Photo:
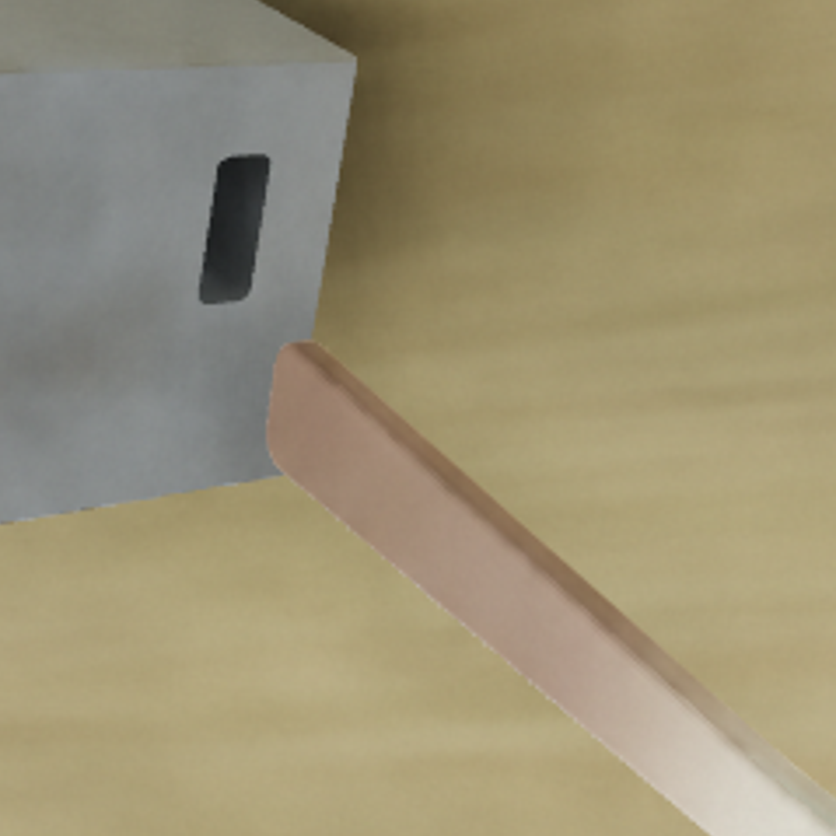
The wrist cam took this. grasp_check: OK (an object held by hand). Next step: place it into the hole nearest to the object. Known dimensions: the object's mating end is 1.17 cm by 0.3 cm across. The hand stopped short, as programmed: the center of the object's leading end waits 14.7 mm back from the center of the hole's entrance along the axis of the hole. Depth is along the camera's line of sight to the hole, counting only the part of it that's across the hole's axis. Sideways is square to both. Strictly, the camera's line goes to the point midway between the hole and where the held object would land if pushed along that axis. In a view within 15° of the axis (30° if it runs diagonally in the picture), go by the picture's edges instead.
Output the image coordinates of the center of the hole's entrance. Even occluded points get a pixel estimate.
[234, 229]

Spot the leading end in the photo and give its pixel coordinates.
[281, 391]

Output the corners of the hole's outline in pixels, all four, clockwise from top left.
[219, 156], [272, 153], [249, 300], [196, 306]

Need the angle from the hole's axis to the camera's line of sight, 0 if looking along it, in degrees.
39 degrees

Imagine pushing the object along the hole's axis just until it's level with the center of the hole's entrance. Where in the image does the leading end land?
[198, 320]

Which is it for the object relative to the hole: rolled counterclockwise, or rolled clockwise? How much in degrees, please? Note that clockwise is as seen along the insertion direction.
Counterclockwise, 2 degrees

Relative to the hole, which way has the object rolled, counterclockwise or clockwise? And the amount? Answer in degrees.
Counterclockwise, 2 degrees
